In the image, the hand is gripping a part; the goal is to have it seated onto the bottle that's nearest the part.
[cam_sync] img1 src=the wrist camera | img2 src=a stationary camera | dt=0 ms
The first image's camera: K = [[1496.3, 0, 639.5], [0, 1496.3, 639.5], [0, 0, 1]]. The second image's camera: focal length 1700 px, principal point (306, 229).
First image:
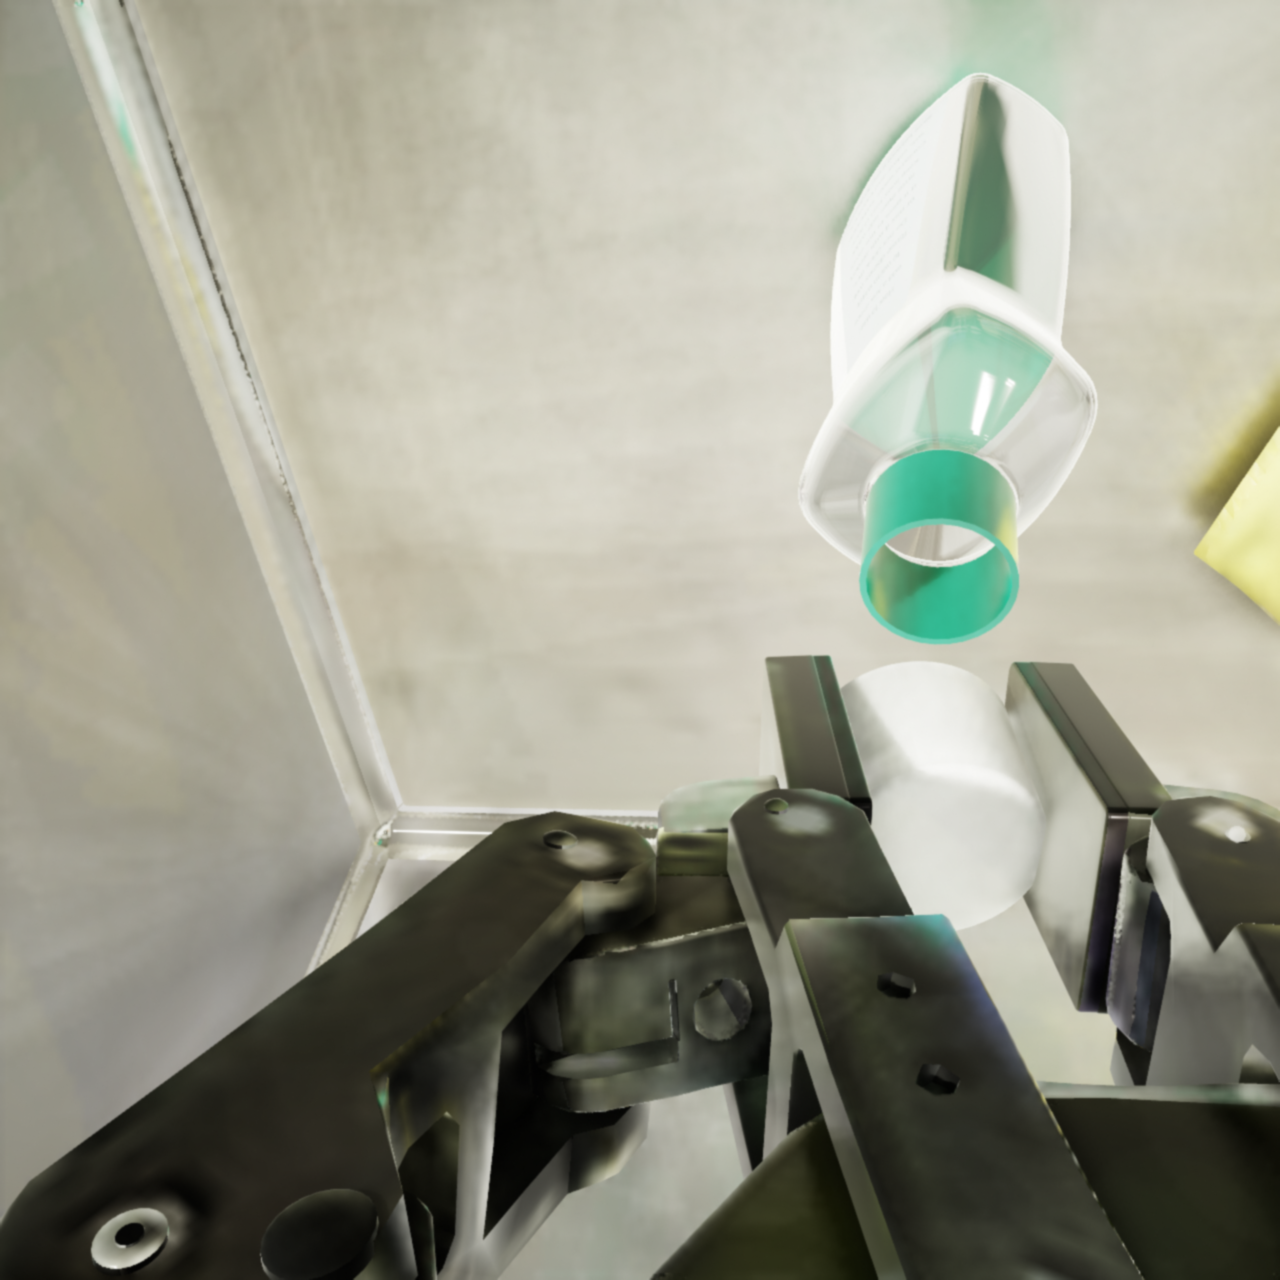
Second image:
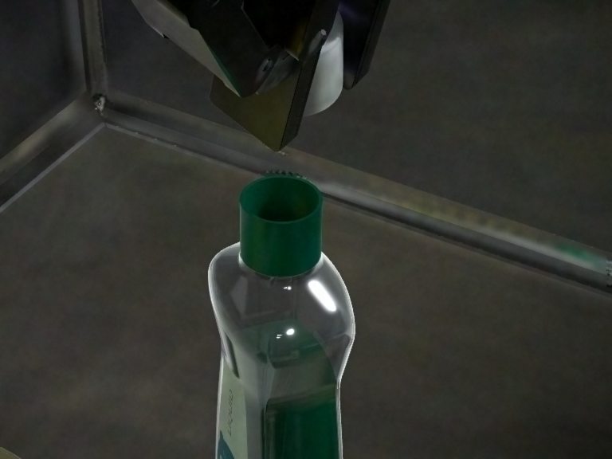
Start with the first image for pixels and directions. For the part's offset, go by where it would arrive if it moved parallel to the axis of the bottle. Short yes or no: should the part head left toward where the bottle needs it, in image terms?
No

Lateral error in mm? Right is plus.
-2.8 mm

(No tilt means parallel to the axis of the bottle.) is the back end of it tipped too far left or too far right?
right

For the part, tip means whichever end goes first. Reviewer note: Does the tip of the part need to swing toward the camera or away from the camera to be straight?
The tip needs to swing 6° toward the camera.

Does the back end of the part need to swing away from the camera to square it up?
Yes

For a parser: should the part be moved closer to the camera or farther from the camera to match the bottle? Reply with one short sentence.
It should be moved farther from the camera.

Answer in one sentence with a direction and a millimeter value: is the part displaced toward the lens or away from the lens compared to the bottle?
It is displaced 1.3 mm toward the lens.
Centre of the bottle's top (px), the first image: (938, 583)
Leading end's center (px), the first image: (908, 745)
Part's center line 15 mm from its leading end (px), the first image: (932, 832)
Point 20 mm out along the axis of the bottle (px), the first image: (935, 684)
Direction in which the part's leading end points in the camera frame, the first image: [-0.02, -0.54, 0.84]
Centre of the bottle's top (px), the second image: (281, 199)
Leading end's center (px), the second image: (293, 82)
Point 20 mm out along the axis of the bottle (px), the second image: (281, 130)
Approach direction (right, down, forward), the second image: [-0.02, 0.80, 0.60]
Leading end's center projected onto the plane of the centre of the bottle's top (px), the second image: (292, 195)
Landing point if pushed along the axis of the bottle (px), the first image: (916, 574)
